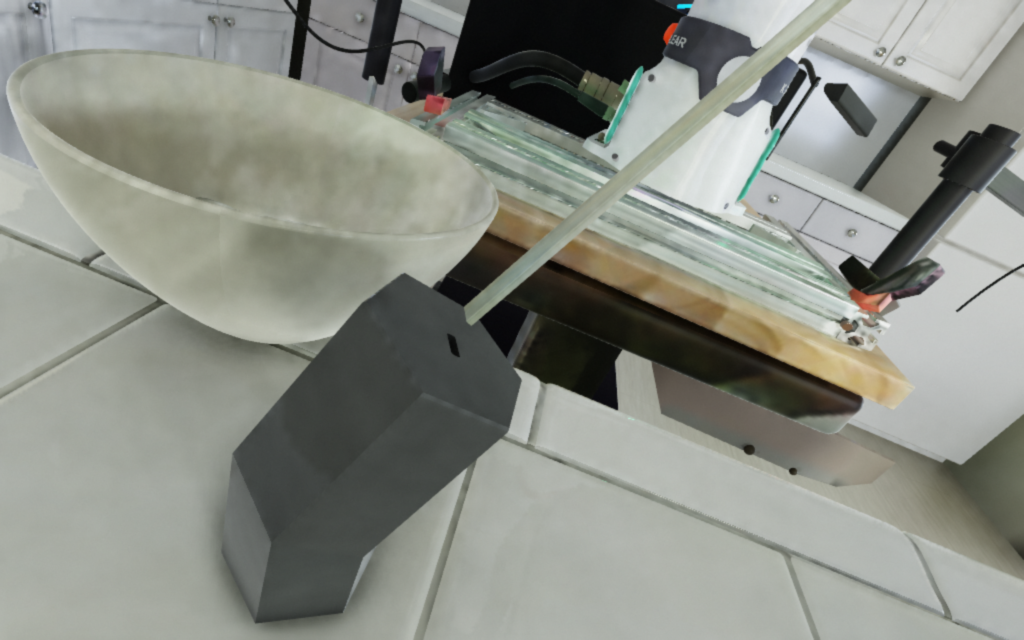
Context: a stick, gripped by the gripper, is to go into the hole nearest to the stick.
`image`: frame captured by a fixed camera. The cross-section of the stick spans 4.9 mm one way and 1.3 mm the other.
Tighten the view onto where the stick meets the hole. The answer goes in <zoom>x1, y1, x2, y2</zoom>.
<zoom>410, 180, 620, 390</zoom>
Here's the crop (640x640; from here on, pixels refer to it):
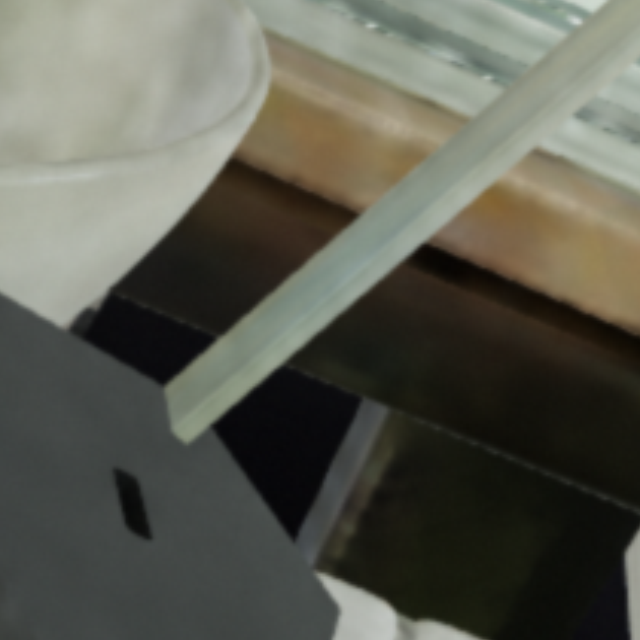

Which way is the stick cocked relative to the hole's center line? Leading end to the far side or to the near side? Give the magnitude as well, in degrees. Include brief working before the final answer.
If it were straight, the stick would be seen about 67° from end-on
It's seen about 71° from end-on
Its tail end leans 71 - 67 = 4° to the far side, so its leading end points to the near side
=> 4 deg to the near side

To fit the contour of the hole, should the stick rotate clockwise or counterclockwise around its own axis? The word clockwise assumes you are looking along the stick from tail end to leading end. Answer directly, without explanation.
Counterclockwise

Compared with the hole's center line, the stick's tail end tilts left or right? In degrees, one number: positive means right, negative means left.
+4

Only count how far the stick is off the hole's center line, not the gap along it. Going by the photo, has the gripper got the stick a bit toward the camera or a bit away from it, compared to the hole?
A bit toward the camera, 1.6 mm.
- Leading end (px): (176, 414)
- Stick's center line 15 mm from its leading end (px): (380, 237)
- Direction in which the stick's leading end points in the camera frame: [-0.74, 0.62, 0.26]
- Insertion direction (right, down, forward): [-0.68, 0.66, 0.33]
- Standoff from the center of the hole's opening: 6.5 mm
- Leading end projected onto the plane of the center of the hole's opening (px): (101, 490)
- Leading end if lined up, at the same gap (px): (206, 428)
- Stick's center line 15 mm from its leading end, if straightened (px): (362, 224)
